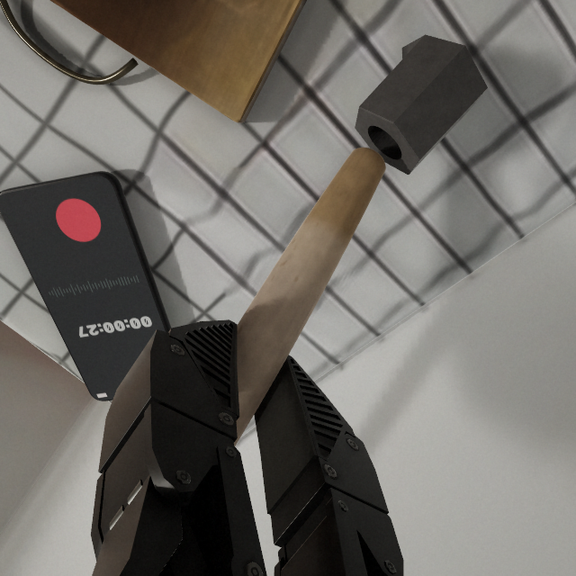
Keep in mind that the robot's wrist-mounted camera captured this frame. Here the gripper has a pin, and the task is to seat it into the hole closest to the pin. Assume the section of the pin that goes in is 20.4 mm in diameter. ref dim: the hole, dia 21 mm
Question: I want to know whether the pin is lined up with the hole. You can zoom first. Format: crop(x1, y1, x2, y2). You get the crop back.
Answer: crop(250, 100, 430, 280)
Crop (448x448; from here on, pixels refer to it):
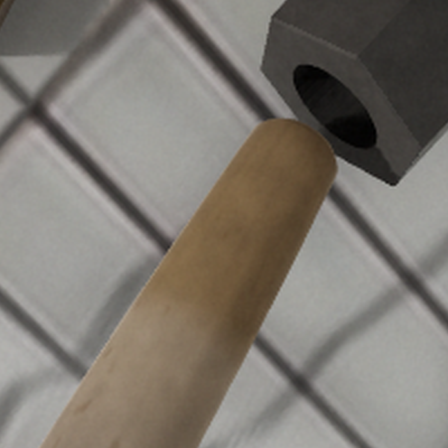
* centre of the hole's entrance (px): (334, 107)
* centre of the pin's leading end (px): (301, 141)
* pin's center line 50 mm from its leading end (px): (171, 359)
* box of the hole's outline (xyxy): [292, 64, 377, 149]
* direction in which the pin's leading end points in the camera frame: [0.51, -0.85, 0.15]
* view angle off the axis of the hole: 69 degrees
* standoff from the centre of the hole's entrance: 8.8 mm
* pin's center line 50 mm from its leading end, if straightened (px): (121, 334)
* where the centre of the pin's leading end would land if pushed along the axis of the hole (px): (333, 106)
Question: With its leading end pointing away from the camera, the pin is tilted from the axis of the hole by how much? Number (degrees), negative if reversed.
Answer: 12
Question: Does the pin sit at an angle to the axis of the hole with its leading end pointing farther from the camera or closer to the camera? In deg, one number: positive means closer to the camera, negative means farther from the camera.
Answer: -12
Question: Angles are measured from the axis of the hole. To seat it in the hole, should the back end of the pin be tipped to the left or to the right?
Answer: left
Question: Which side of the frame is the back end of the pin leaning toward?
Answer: Right
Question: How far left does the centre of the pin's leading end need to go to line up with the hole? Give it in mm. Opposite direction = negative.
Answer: -0.2
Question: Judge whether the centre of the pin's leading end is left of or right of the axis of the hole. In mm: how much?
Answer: left, 0.2 mm
